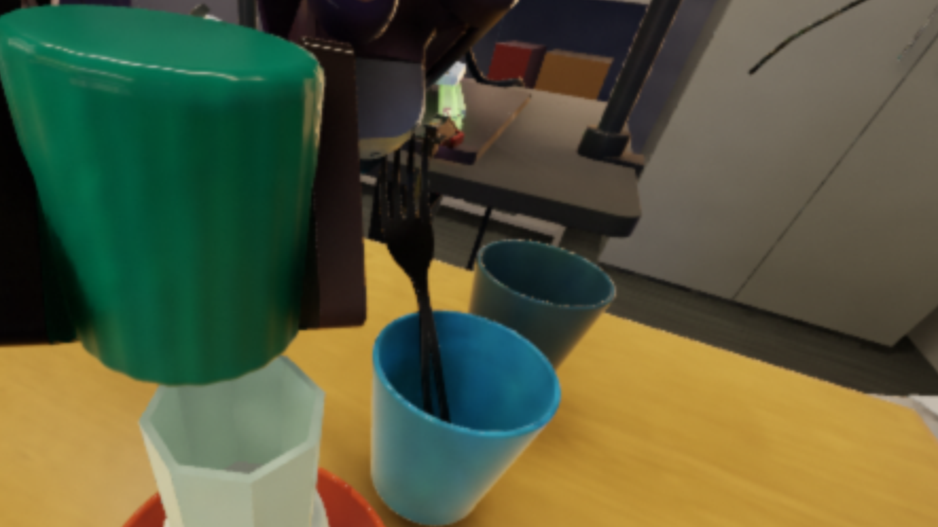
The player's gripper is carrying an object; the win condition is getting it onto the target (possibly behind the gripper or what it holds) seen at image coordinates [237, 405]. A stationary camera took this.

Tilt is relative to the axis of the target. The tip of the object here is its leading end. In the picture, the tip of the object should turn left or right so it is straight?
right
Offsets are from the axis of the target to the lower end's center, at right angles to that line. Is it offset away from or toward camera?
Away
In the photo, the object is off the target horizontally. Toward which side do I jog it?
The right side
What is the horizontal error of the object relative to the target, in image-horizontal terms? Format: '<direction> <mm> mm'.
left 4.9 mm
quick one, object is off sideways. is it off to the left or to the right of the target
to the left
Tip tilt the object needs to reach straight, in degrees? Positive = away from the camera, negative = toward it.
-2.9°
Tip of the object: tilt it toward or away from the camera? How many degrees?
Toward, 2.9°
